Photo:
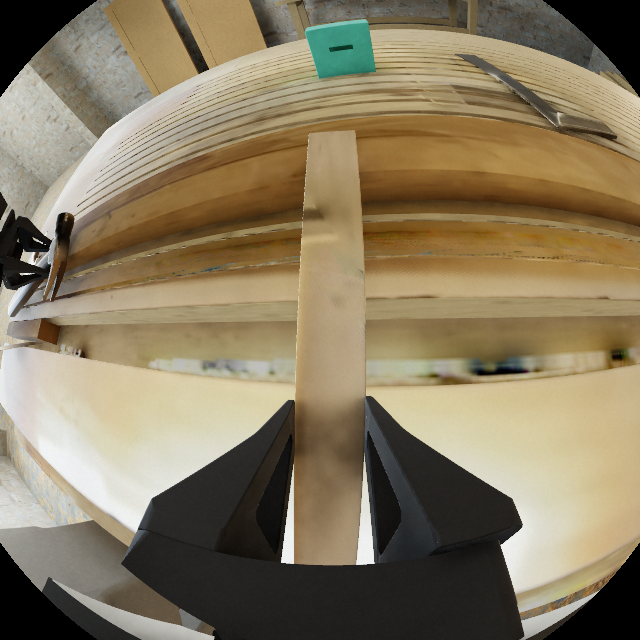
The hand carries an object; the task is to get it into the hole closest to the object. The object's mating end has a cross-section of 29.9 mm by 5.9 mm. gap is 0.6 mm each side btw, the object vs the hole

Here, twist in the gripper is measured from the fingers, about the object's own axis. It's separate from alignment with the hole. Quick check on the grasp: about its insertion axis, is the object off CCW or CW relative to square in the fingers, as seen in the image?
CCW
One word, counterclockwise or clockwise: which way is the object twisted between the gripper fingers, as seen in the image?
counterclockwise
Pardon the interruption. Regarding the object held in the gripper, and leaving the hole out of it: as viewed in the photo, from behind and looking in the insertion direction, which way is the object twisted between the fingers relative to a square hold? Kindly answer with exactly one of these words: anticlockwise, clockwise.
anticlockwise
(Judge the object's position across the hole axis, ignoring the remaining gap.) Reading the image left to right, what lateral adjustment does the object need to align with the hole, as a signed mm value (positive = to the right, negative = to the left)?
+11 mm
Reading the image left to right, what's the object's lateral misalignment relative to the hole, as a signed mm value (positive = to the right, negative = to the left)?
-11 mm
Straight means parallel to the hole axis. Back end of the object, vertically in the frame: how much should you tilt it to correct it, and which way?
5°, up
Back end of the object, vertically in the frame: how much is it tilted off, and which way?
5°, down
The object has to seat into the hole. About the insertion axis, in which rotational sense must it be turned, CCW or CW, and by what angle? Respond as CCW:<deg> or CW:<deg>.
CCW:4
